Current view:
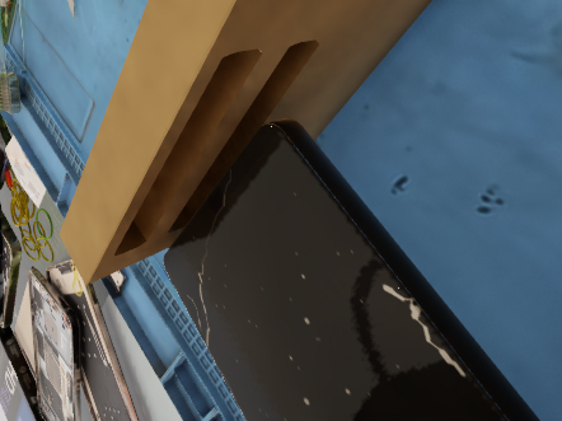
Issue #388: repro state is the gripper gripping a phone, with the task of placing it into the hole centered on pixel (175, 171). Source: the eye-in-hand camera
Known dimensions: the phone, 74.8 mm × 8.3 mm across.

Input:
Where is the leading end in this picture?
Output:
(213, 195)
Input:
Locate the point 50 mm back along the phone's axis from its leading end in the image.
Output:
(323, 367)
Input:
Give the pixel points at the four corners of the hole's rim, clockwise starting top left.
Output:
(224, 53), (265, 47), (144, 243), (112, 258)
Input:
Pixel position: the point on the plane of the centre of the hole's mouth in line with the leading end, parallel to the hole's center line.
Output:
(206, 185)
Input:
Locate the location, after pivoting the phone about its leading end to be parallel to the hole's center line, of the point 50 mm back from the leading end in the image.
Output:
(334, 360)
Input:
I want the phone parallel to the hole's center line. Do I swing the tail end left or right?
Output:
right
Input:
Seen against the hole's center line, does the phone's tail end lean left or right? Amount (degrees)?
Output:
left, 3.4°
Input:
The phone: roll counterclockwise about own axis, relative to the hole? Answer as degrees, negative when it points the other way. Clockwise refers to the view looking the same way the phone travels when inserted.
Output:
0.7
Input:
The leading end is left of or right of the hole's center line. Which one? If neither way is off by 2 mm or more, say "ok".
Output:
right
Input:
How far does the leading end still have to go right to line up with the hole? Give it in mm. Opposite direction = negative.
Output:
-4.7
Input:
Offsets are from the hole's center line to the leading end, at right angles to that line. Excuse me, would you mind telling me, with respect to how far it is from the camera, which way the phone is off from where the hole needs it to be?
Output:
Too far from the camera
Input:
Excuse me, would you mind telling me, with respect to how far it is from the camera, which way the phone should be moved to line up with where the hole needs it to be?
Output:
Nearer the camera
